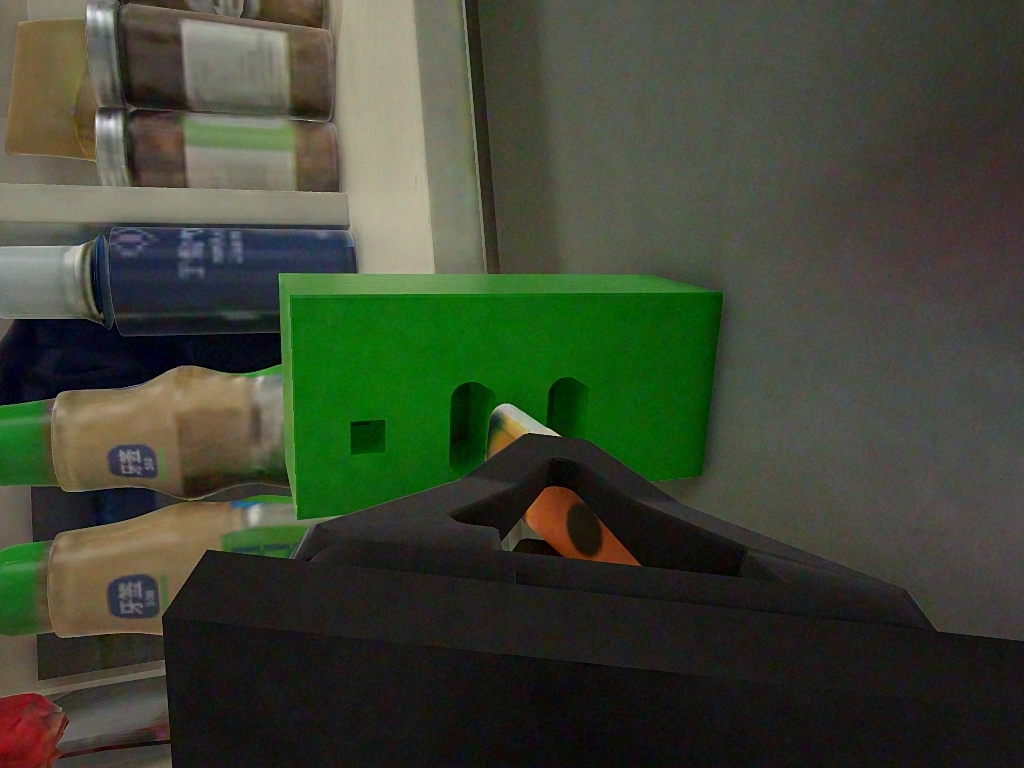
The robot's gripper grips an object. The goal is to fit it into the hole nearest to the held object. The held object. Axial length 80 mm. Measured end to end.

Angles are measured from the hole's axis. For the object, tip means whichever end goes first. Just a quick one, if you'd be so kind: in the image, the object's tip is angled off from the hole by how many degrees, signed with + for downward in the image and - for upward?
-8.1°
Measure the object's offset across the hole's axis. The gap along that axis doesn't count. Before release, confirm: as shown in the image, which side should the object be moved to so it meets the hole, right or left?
Left
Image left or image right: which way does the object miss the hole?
Image right
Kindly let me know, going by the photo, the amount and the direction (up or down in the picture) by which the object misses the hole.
Up, 1 mm
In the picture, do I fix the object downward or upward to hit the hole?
Fix it downward in the picture.
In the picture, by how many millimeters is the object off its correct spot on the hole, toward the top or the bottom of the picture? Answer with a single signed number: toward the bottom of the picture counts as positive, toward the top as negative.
-1 mm
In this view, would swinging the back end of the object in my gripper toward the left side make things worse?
No
